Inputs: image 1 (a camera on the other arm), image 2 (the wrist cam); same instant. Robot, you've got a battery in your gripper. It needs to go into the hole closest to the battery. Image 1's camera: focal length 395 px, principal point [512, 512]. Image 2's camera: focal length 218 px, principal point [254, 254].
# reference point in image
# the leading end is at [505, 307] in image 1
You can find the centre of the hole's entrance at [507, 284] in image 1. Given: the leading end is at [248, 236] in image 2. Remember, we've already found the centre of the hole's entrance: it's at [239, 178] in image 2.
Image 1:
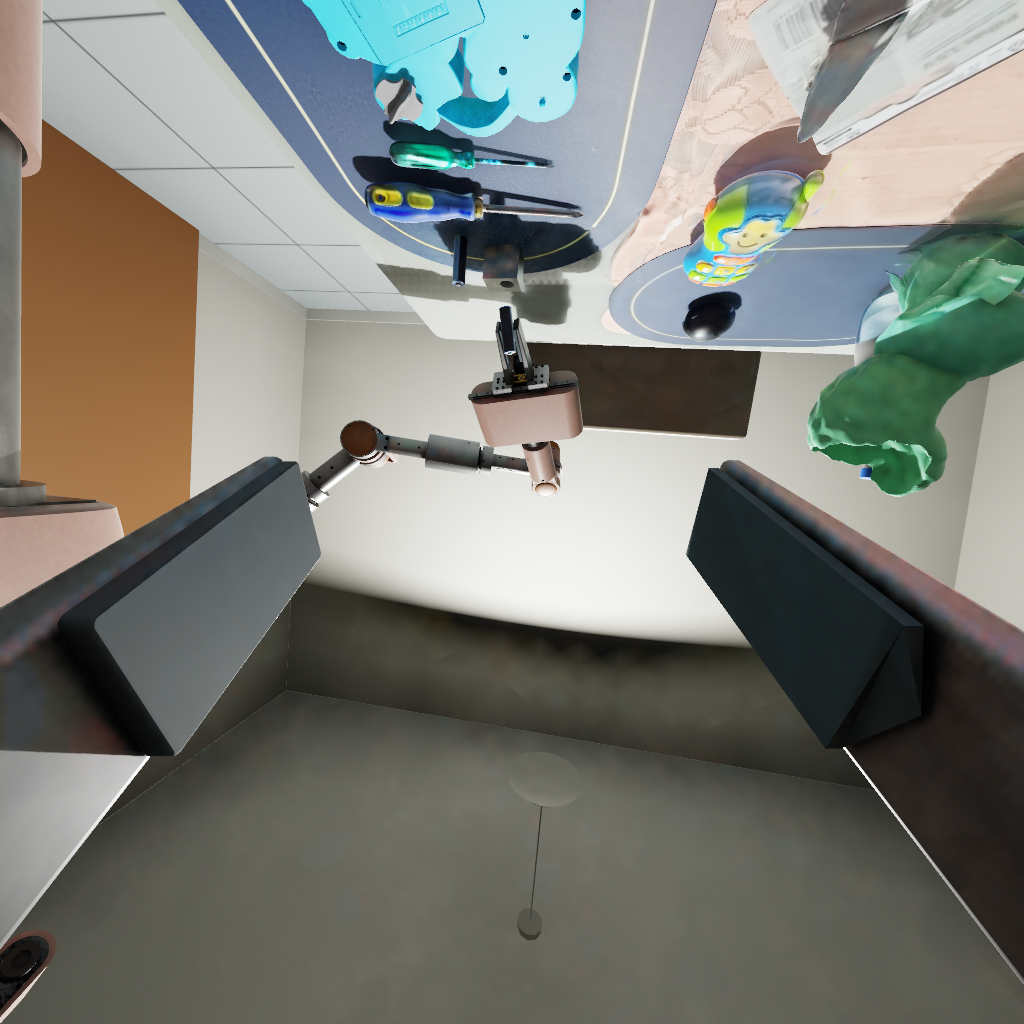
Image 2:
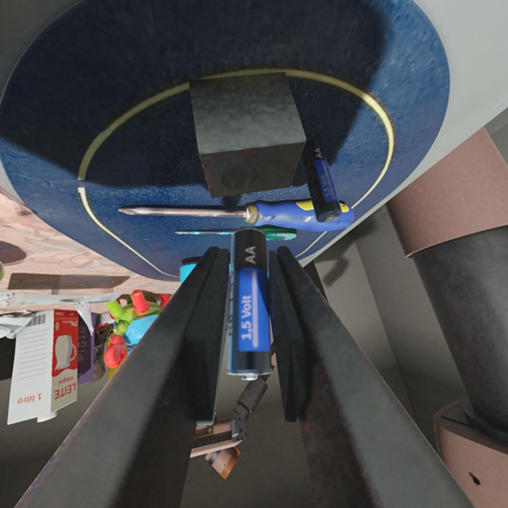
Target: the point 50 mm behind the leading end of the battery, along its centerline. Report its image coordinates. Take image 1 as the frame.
[510, 353]
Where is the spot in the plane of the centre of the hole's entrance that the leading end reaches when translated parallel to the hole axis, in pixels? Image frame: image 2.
[238, 180]
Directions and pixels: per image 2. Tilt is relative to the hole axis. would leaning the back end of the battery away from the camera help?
yes
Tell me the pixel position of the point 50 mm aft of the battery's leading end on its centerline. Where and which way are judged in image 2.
[249, 377]
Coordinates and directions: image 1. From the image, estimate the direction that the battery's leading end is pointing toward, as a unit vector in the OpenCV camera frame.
[-0.11, -0.98, -0.19]
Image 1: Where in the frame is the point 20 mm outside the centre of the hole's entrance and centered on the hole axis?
[505, 302]
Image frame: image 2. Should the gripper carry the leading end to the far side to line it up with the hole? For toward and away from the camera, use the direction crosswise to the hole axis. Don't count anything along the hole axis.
No
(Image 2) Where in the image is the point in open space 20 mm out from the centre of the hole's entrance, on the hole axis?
[247, 220]
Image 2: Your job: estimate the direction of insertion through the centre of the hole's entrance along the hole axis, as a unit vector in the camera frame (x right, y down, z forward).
[-0.18, -0.94, 0.28]
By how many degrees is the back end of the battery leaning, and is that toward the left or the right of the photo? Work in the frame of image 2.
9°, toward the left.
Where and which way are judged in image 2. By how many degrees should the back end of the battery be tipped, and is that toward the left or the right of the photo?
9°, toward the right.
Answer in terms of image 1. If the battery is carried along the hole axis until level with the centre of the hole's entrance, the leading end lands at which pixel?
[507, 283]
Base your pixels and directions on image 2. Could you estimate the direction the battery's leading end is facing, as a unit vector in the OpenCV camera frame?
[-0.01, -0.90, 0.43]
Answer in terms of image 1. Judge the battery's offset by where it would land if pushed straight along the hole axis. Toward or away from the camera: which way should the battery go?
Away from the camera
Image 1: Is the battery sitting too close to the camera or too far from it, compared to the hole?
Too close
